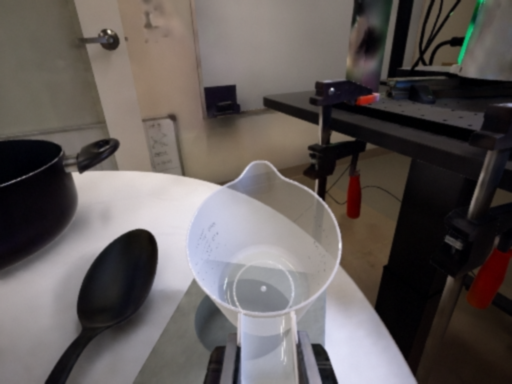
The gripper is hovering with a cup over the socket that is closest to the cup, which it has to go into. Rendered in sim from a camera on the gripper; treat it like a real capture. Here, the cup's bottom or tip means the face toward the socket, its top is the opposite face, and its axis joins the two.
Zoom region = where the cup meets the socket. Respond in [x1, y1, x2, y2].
[170, 90, 460, 380]
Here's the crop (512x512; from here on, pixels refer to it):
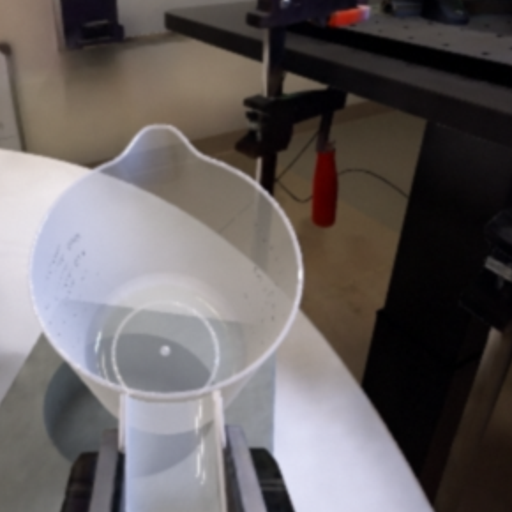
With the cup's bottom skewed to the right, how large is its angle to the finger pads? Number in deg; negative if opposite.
0
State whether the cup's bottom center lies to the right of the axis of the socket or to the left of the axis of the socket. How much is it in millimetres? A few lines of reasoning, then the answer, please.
Bottom at (165, 351), socket at (130, 394)
Gap along the axis ≈ 16.4 mm
Pushed straight in, it lands at (165, 378)
Its miss has a component of 36.4 px to the right
Scale that way ≈ 2.27 px/mm
Offset = 36.4 / 2.27 = 16.0 mm
Answer: 16.0 mm right
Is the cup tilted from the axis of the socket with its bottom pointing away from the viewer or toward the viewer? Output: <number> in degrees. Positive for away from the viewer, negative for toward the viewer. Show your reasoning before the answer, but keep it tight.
If it were straight, the cup would be seen about 44° from end-on
It's seen about 19° from end-on
Its top leans 44 - 19 = 25° toward the viewer, so its bottom points away from the viewer
Answer: 25
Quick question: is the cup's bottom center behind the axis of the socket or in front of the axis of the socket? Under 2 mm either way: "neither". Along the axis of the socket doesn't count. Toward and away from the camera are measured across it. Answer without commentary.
Behind
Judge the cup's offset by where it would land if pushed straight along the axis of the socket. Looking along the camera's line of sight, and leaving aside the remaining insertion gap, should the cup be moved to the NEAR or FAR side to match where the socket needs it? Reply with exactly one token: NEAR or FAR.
NEAR
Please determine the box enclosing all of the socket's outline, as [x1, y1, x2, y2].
[43, 333, 216, 478]
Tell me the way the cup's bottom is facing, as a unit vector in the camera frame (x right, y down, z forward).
[0.02, 0.61, 0.79]
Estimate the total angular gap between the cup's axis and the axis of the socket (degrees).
26
